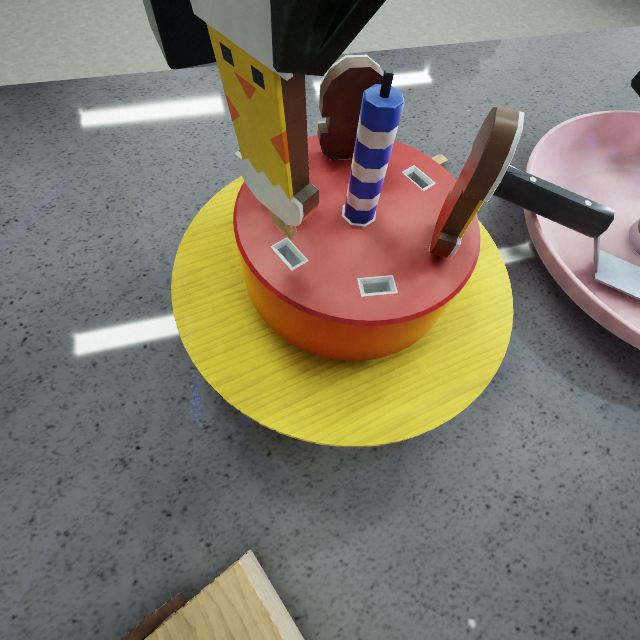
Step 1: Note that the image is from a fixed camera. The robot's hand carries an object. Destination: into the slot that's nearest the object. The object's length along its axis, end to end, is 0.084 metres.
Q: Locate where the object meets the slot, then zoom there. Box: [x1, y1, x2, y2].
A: [230, 130, 400, 300]
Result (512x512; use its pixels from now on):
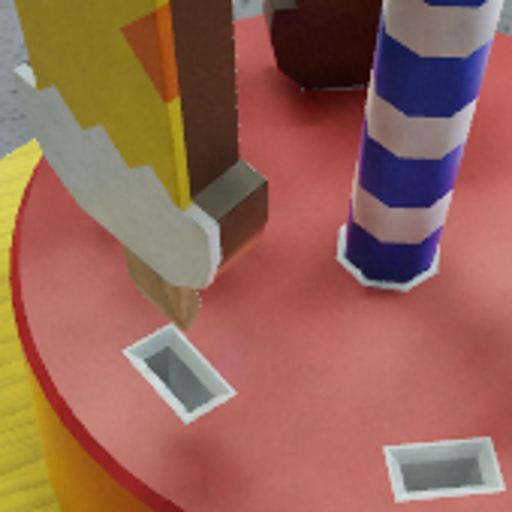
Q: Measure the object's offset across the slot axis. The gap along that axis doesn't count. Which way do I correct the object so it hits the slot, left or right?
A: right
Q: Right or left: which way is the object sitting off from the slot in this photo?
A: left
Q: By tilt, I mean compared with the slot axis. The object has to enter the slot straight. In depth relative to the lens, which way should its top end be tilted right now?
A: Away from the lens
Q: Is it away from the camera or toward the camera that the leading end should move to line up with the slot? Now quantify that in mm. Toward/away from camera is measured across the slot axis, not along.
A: Away, 2.5 mm
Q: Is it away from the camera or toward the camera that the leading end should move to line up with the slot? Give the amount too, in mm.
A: Away, 2.5 mm
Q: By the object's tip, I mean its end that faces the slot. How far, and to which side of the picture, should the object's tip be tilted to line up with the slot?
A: 4° to the left
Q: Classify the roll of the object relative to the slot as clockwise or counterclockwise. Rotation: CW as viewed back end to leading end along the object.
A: Counterclockwise
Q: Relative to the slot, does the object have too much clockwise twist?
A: No.
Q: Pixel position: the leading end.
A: [167, 311]
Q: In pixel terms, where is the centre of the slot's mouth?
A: [179, 372]
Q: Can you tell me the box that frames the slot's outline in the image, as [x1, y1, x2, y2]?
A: [133, 331, 225, 414]
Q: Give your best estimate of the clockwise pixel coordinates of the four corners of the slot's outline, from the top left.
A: [133, 352], [170, 331], [225, 392], [188, 414]
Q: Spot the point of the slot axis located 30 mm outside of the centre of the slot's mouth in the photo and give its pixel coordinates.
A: [177, 198]
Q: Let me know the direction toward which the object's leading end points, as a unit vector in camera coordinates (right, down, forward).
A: [0.00, 0.35, 0.94]
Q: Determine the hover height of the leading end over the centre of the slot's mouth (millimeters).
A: 15.0 mm
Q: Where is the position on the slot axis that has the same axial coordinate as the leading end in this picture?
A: [178, 294]
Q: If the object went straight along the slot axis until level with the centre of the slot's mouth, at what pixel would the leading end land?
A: [169, 388]
